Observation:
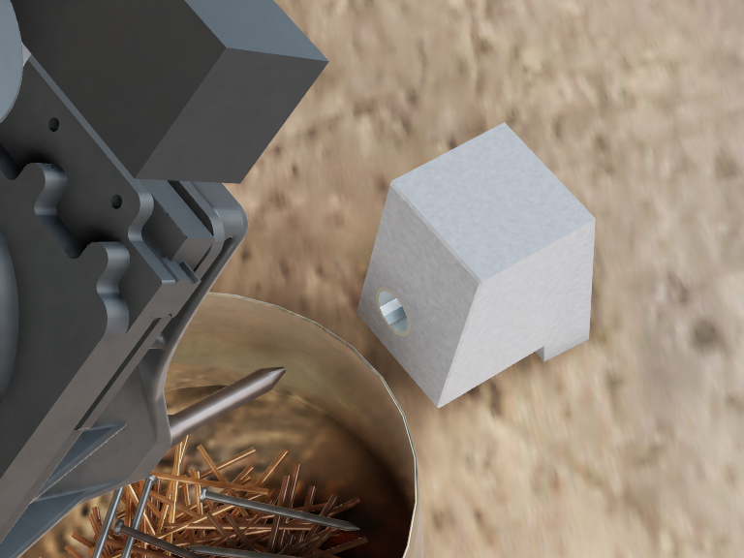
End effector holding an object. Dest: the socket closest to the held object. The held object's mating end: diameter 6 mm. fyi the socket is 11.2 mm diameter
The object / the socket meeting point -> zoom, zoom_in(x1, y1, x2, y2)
zoom_in(180, 220, 480, 520)
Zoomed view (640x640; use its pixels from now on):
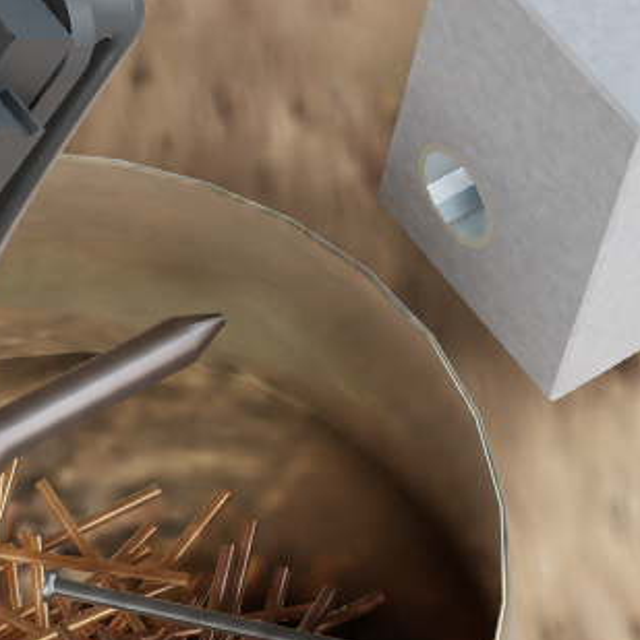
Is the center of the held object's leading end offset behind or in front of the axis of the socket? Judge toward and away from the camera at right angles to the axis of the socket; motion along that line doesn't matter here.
Behind
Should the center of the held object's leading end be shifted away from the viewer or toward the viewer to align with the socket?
Toward
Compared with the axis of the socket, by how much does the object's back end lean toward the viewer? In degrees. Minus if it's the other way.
1
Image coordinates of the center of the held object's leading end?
(221, 318)
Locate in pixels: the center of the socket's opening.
(455, 196)
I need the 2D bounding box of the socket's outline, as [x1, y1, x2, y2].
[424, 152, 486, 239]
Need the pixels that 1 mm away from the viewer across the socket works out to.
4.0
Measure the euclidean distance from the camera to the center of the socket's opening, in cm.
49.7 cm
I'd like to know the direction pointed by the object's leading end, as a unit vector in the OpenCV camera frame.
[0.78, -0.41, 0.46]
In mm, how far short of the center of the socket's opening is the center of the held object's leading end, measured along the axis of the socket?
28.8 mm
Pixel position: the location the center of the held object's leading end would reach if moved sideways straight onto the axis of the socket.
(253, 308)
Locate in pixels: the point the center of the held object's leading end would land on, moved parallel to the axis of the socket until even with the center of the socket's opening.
(421, 208)
